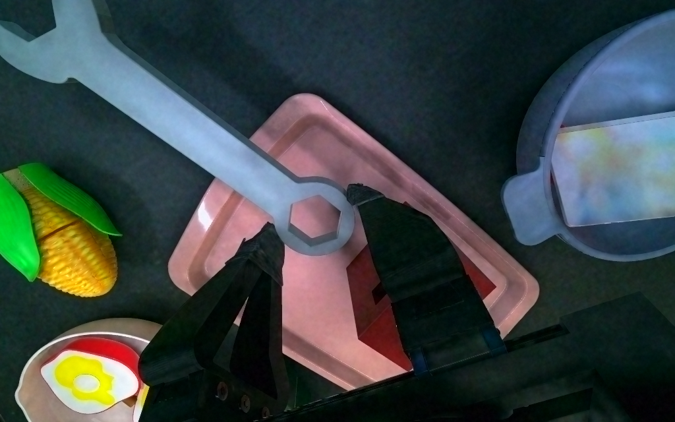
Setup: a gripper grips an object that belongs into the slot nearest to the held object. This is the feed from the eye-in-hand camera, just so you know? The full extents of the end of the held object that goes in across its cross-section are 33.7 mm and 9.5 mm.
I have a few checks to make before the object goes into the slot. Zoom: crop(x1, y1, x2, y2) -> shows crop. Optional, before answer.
crop(100, 0, 510, 410)
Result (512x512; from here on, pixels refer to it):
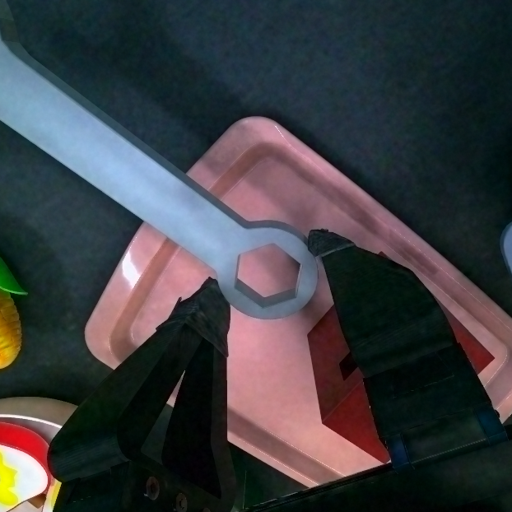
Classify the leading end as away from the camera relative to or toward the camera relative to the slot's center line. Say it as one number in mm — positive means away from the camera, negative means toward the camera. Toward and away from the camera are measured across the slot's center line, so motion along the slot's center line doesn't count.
4
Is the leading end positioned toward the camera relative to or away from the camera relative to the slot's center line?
Away
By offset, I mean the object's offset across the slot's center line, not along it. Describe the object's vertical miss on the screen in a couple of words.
Too far down
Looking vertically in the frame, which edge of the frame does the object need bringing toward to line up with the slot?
The top edge
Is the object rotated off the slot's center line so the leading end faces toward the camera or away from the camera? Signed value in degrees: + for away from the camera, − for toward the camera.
1
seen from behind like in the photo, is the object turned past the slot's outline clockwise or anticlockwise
clockwise
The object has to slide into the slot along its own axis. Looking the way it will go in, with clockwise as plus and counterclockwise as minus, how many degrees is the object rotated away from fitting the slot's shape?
+6°
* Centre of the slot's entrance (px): (371, 339)
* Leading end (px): (306, 298)
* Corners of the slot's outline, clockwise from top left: (398, 299), (408, 312), (343, 381), (338, 363)
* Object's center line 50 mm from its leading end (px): (199, 220)
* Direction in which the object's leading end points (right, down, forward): [0.77, 0.58, 0.25]
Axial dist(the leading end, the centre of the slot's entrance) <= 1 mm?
No
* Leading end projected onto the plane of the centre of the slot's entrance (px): (364, 341)
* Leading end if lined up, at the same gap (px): (312, 296)
